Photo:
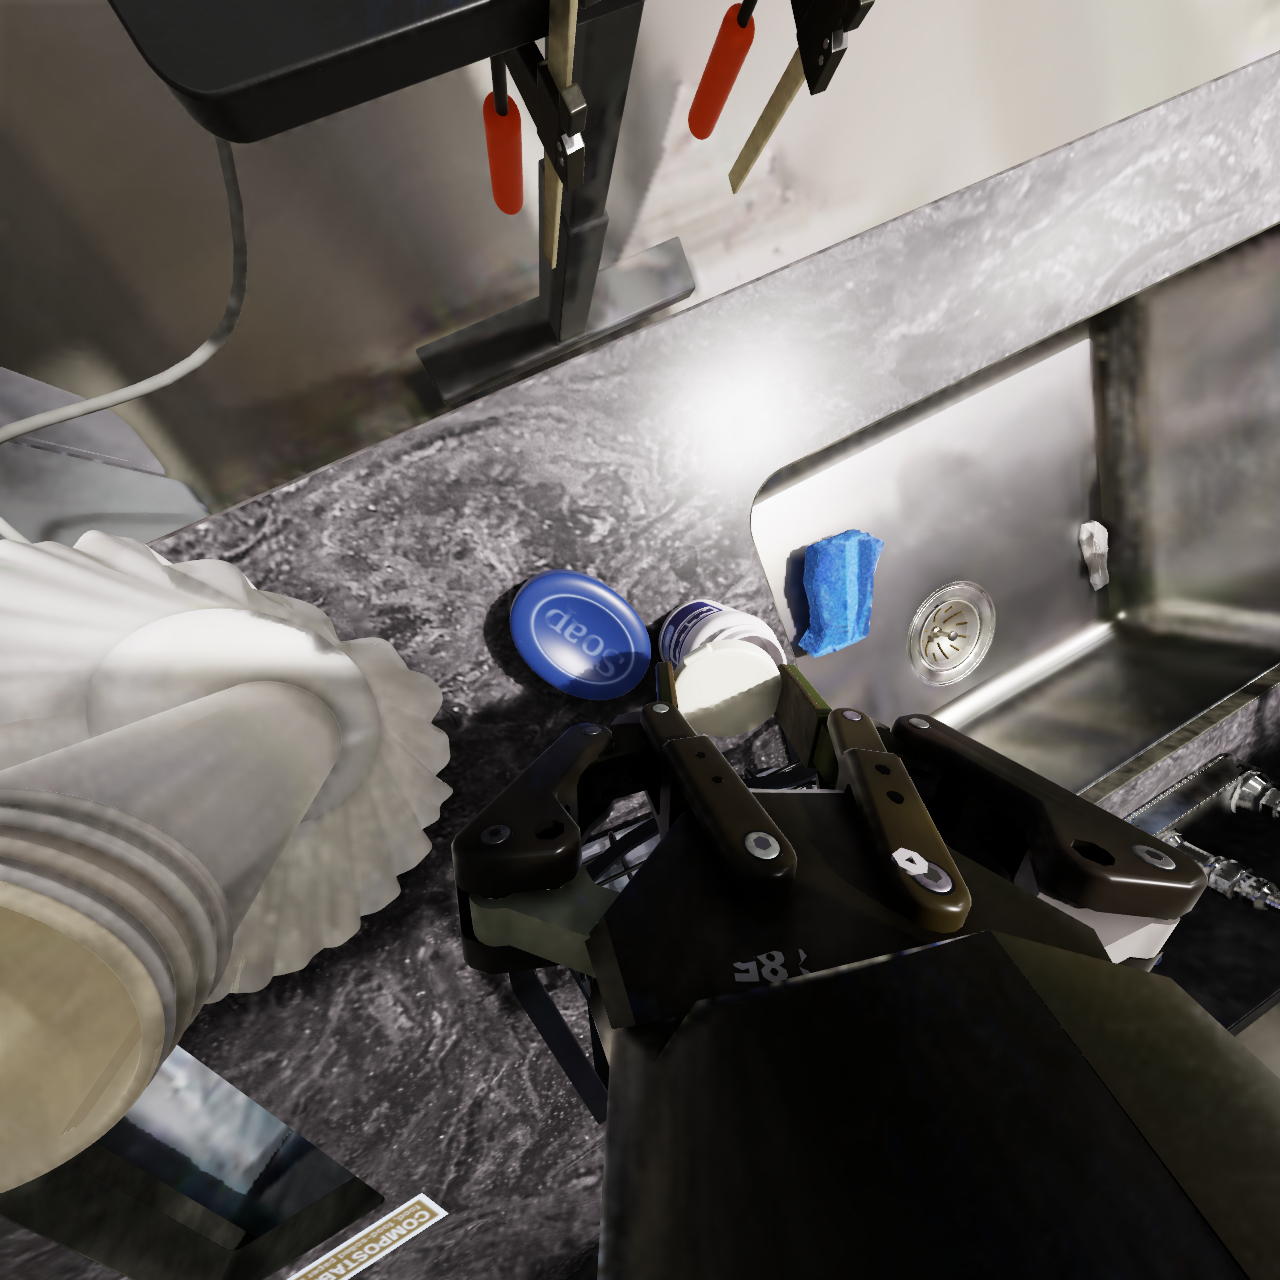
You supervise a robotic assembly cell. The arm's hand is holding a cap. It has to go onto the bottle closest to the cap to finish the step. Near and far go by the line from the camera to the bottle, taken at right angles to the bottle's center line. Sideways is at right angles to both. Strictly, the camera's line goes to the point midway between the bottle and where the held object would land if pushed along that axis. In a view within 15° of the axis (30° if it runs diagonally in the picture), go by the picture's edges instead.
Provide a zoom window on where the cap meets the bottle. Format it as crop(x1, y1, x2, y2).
crop(600, 550, 860, 810)
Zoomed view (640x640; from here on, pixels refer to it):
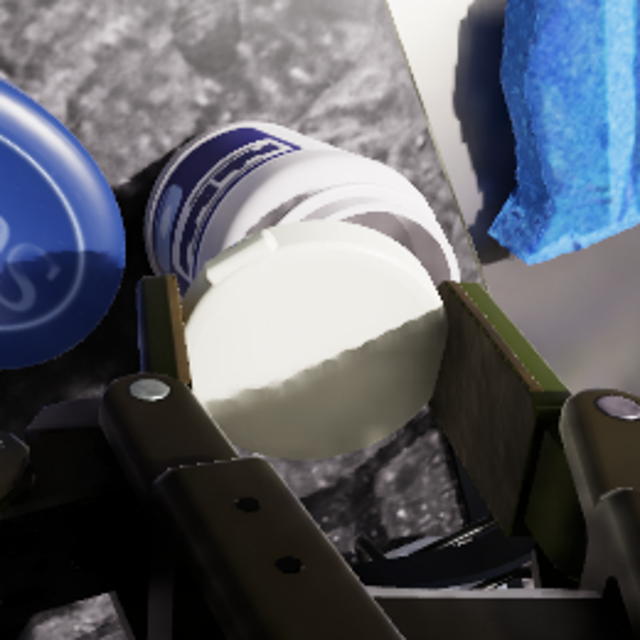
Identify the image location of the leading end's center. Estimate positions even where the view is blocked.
(305, 331)
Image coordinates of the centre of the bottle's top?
(367, 304)
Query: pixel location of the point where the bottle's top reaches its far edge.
(437, 355)
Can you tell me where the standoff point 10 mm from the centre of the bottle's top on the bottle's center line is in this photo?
(395, 322)
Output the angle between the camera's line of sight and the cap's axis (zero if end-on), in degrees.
38°
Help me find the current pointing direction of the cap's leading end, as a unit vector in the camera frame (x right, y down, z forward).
[0.01, -0.51, 0.86]
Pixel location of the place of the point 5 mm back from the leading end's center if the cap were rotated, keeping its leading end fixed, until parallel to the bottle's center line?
(318, 342)
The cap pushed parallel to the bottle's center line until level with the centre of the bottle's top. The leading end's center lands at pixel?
(277, 310)
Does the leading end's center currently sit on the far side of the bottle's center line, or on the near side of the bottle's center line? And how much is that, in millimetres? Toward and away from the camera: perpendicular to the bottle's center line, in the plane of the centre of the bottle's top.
near side, 14 mm
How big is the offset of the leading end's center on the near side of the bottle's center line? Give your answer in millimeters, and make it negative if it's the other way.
+14
